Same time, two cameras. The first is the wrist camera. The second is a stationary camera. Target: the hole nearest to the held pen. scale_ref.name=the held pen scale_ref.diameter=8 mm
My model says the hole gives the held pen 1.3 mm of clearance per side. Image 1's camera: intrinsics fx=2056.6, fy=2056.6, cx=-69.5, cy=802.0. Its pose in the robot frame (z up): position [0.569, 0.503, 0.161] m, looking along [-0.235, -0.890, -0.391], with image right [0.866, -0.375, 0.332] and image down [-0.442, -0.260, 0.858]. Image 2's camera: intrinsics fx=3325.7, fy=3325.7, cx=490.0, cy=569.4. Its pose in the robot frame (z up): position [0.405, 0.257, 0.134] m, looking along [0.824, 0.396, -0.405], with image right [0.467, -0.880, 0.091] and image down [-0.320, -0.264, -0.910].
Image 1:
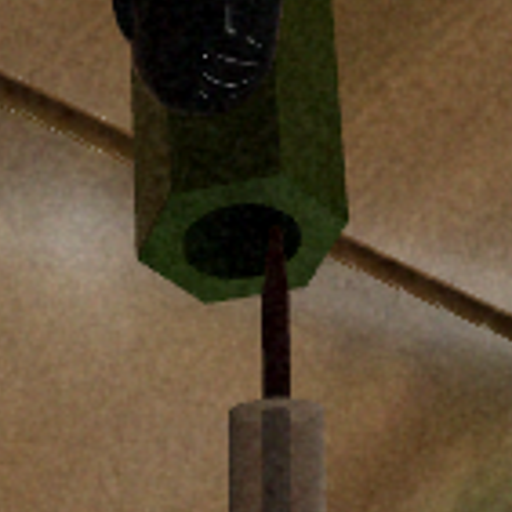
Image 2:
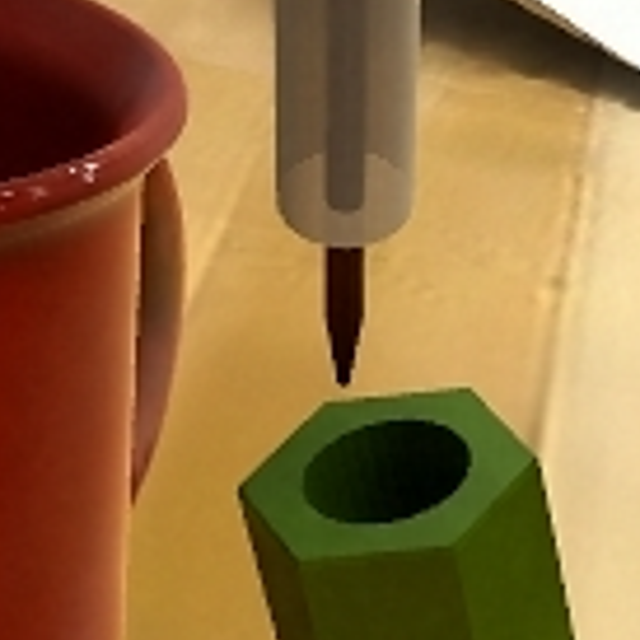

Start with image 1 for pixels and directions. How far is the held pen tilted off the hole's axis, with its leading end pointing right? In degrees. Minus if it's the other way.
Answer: 2.8
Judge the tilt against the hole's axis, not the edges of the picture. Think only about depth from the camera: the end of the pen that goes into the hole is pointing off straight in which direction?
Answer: Toward the camera
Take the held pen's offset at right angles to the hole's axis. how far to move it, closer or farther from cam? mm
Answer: farther, 5.5 mm
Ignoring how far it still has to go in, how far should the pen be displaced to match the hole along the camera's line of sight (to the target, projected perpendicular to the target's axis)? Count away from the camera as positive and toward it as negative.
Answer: +5.5 mm
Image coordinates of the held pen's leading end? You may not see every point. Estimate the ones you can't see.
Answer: (275, 226)
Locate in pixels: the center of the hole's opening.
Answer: (241, 242)
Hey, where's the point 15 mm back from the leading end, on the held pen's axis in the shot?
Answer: (276, 399)
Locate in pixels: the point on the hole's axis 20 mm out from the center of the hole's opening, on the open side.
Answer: (251, 435)
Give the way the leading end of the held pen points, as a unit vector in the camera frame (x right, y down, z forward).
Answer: [0.01, -1.00, 0.08]
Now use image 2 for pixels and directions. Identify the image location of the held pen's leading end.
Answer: (343, 381)
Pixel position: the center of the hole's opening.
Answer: (386, 471)
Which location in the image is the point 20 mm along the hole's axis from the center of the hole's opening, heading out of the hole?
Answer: (321, 194)
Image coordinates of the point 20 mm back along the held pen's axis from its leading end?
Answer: (345, 149)
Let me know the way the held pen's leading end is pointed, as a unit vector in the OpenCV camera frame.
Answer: [-0.04, 0.62, 0.78]
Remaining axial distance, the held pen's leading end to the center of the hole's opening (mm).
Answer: 3.0 mm
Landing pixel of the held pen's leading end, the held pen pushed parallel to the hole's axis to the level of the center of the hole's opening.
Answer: (352, 420)
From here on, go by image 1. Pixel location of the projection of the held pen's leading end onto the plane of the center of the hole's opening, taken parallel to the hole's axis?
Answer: (273, 198)
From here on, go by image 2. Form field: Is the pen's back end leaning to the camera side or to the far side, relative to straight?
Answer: The back end leans 15.5° to the camera side.
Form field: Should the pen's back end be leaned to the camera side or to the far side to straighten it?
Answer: The back end should be leaned 15.5° to the far side.
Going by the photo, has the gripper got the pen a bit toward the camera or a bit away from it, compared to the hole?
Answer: A bit away from the camera, 6.1 mm.
